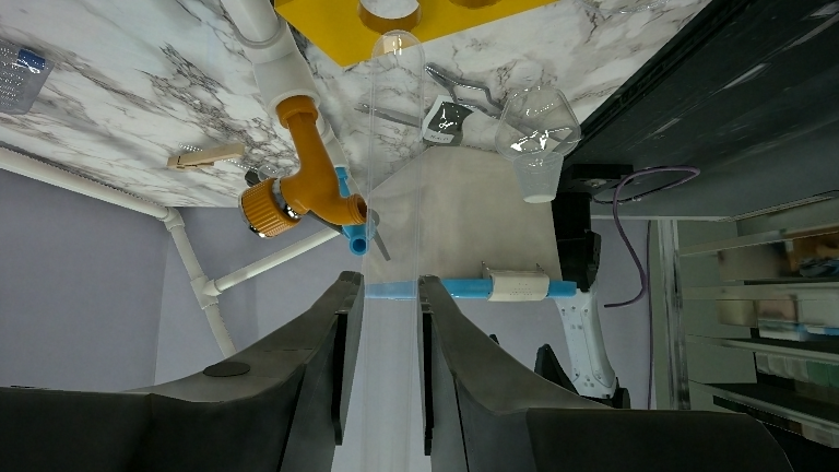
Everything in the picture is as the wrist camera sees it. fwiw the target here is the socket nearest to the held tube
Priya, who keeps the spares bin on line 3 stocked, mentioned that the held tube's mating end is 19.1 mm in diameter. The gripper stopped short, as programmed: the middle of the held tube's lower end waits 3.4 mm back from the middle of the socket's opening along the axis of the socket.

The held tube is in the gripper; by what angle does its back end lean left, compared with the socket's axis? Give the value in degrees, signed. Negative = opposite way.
1
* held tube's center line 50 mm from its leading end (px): (394,173)
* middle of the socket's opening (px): (389,14)
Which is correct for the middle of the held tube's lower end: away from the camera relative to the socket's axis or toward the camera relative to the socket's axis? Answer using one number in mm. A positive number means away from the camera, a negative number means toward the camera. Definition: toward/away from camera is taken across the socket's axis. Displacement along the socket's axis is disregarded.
4.7
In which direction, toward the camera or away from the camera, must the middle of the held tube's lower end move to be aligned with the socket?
toward
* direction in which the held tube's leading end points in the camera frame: [0.04, -1.00, -0.07]
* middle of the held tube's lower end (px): (399,32)
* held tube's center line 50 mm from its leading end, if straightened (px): (398,166)
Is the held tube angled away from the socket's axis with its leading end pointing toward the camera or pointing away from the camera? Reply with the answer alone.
toward
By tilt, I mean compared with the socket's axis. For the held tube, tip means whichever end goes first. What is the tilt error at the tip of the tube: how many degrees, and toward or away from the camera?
13° toward the camera
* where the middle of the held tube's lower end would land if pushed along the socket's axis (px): (399,24)
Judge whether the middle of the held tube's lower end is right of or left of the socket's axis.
right
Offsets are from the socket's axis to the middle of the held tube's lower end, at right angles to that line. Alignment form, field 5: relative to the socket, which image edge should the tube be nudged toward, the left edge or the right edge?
Left edge
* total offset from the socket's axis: 5.9 mm
